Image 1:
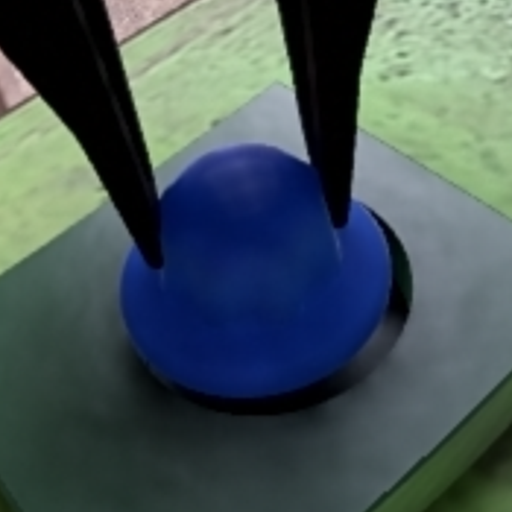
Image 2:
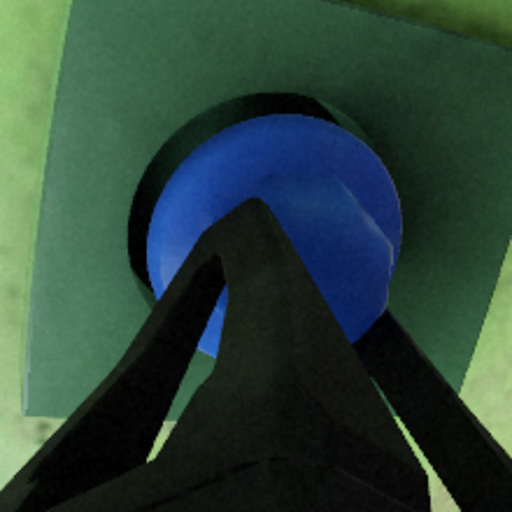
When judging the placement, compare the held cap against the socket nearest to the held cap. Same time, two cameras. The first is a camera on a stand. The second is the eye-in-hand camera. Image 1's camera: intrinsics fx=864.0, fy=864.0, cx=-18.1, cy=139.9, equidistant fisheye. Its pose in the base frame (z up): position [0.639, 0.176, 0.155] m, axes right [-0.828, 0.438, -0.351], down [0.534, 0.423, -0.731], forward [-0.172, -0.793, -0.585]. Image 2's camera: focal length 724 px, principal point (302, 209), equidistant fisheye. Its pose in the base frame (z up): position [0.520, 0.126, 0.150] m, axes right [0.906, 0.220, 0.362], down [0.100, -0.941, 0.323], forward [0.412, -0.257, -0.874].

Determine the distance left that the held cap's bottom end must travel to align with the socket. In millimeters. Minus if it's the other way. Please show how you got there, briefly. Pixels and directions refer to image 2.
Leading end at (277, 244), socket at (266, 230)
Gap along the axis ≈ 3.3 mm
Pushed straight in, it lands at (272, 238)
Its miss has a component of 6.3 px right
Scale that way ≈ 4.44 px/mm
Offset = 6.3 / 4.44 = 1.4 mm
So: +1.4
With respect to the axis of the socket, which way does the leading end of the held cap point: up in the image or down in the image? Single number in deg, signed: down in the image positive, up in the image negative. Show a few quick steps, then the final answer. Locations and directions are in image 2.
Leading end at (277, 244)
20 mm back along its center line: (311, 281)
If it were straight, that would be at (313, 283)
The difference has a component of 1.5 px up in the image
At about 4.77 px/mm, that's 1.5 / 4.77 = 0.3 mm
Its tail end leans asin(0.3 / 20) = 1° that way, so its leading end points down in the image
So: +1
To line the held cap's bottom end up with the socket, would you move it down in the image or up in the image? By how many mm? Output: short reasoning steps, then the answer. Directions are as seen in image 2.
Leading end at (277, 244), socket at (266, 230)
Gap along the axis ≈ 3.3 mm
Pushed straight in, it lands at (272, 238)
Its miss has a component of 9.0 px down in the image
Scale that way ≈ 4.3 px/mm
Offset = 9.0 / 4.3 = 2.1 mm
So: up, 2.1 mm
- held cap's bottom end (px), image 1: (254, 280)
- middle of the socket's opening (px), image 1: (268, 289)
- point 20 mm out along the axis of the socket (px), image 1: (256, 224)
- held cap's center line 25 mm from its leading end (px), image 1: (239, 195)
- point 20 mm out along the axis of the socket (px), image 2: (299, 267)
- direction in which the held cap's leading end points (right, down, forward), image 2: [-0.35, -0.31, 0.88]
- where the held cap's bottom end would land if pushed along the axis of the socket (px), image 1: (256, 290)
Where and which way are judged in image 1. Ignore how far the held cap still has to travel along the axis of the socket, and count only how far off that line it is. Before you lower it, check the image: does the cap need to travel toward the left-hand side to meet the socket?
No
